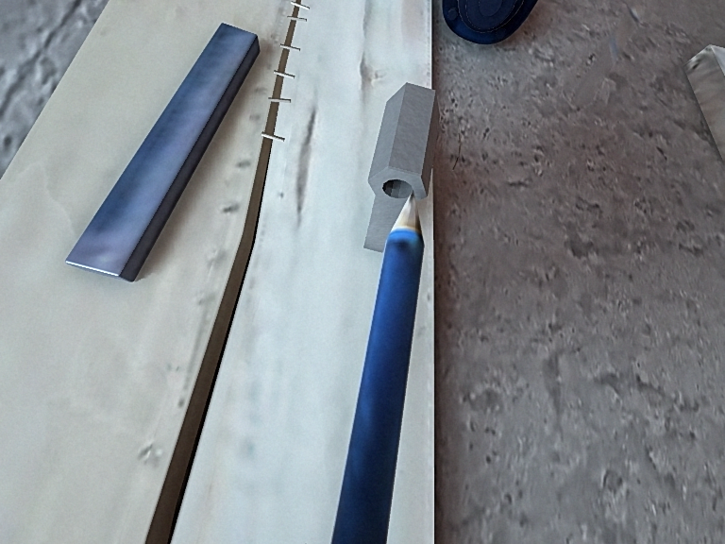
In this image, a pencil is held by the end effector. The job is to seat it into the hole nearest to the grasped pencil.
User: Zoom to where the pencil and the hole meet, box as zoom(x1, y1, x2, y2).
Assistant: zoom(340, 120, 510, 290)
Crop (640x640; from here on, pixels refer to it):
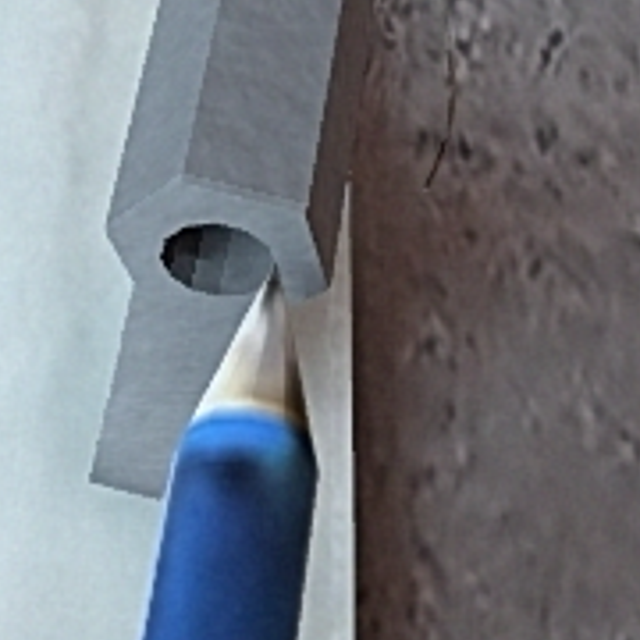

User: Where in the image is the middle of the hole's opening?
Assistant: (217, 261)

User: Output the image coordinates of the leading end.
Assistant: (276, 261)

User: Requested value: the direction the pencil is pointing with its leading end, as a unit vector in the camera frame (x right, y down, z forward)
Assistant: [0.19, -0.92, 0.34]

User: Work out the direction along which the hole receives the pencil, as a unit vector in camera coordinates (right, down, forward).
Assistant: [0.20, -0.93, 0.31]

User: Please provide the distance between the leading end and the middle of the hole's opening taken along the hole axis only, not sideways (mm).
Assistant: 1

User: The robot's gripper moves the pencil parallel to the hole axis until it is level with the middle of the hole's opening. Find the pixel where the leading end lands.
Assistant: (280, 243)

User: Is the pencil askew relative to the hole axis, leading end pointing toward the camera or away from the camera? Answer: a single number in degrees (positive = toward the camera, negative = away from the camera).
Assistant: -1

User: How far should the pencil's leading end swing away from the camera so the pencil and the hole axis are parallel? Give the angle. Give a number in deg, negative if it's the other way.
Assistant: -1

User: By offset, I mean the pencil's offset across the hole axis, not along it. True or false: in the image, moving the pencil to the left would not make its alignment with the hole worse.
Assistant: True

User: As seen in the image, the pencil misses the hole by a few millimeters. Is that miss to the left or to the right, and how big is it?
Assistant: To the right, 4 mm

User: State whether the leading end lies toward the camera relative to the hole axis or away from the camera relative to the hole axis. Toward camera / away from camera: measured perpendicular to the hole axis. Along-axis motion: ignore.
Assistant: Toward

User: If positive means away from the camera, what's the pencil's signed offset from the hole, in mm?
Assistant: -3 mm

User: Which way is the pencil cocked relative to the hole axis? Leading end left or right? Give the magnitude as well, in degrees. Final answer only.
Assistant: 1° left

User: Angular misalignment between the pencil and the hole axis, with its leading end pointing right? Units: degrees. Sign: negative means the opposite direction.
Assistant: -1
